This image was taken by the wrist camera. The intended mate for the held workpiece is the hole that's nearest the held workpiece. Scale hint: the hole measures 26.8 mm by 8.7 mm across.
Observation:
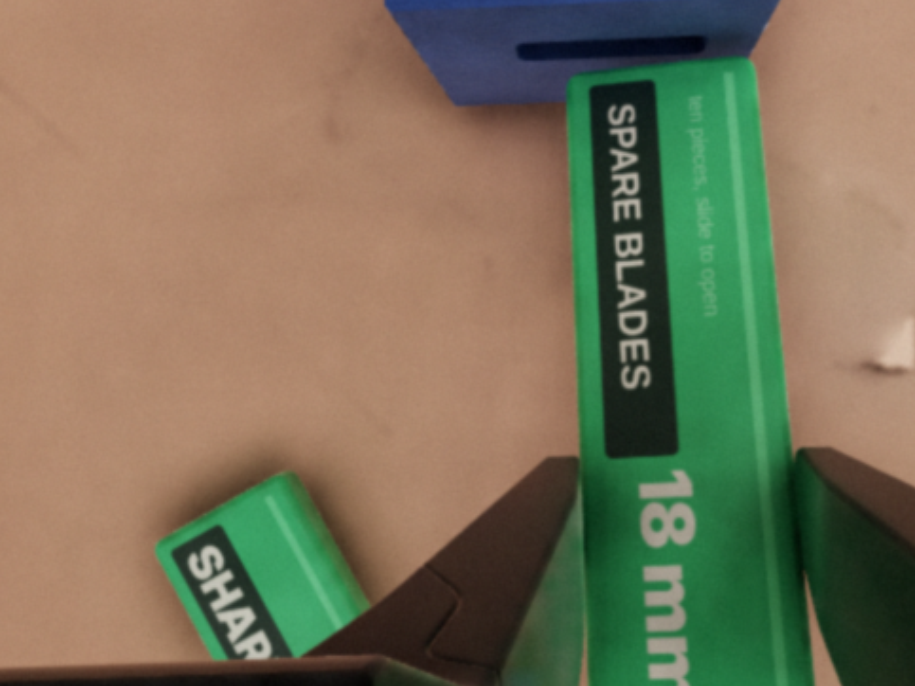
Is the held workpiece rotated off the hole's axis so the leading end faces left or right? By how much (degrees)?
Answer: 1 deg left

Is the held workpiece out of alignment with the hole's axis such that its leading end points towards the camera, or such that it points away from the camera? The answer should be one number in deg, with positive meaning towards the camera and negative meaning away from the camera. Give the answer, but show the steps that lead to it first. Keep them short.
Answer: If it were straight, the held workpiece would be seen about 75° from end-on
It's seen about 60° from end-on
Its tail end leans 75 - 60 = 15° towards the camera, so its leading end points away from the camera
=> -15

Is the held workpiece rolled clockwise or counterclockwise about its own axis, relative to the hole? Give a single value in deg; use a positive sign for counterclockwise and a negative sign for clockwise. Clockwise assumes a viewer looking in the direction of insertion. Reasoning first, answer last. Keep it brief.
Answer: Across its leading end, its midline runs from (569,81) to (751,63)
Matched to the hole, that would run from (568,77) to (751,67)
So it's rolled about 6° counterclockwise
=> 6

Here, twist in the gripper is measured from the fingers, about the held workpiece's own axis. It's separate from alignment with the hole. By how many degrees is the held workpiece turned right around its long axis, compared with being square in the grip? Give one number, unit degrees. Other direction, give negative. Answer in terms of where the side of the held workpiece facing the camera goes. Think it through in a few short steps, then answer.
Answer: Across its leading end, its midline runs from (569,81) to (751,63)
Square in the fingers, that would run from (568,76) to (750,68)
So it's rolled about 6° left
=> -6

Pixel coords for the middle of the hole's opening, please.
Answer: (611,48)

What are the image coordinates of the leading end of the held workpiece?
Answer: (659,72)

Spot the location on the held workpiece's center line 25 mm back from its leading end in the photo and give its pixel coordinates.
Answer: (670,241)

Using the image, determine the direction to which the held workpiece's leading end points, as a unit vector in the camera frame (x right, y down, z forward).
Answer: [-0.04, -0.96, 0.26]

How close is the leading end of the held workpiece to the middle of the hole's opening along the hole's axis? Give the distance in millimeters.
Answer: 3.9 mm

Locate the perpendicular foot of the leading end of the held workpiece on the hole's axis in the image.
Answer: (612,76)

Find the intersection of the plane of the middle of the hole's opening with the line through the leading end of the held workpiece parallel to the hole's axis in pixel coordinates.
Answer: (658,45)
